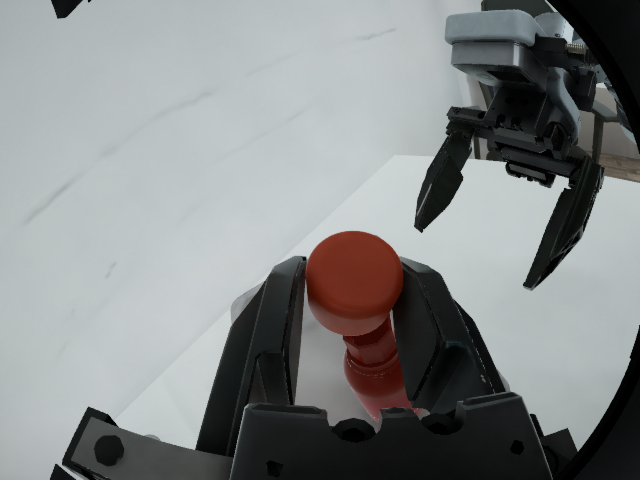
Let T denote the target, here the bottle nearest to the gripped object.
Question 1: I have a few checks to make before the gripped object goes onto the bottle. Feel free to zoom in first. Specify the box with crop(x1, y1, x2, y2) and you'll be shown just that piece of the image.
crop(270, 170, 520, 420)
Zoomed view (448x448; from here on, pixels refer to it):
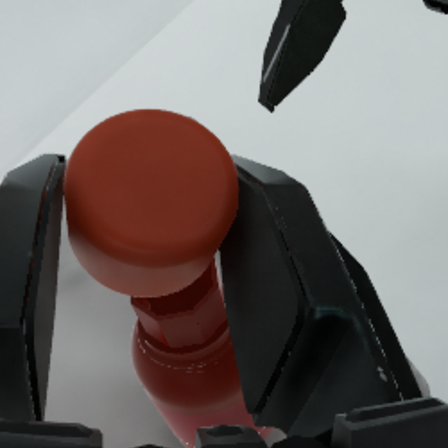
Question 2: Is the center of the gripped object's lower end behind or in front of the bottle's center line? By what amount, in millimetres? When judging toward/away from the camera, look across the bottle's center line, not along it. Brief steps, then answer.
Leading end at (144, 224), bottle at (173, 279)
Gap along the axis ≈ 35.9 mm
Pushed straight on, it lands at (182, 317)
Its miss has a component of 38.2 px toward the viewer
Scale that way ≈ 3.13 px/mm
Offset = 38.2 / 3.13 = 12.2 mm
=> In front, 12.2 mm
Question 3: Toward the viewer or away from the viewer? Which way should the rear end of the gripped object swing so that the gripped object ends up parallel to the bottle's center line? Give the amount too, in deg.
Away, 24 degrees
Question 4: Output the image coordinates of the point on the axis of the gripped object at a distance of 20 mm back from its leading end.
(154, 176)
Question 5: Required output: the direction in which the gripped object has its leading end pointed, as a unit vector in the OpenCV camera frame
[0.00, 0.57, 0.82]
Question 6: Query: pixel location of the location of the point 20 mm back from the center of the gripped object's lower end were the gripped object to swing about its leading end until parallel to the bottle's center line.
(112, 151)
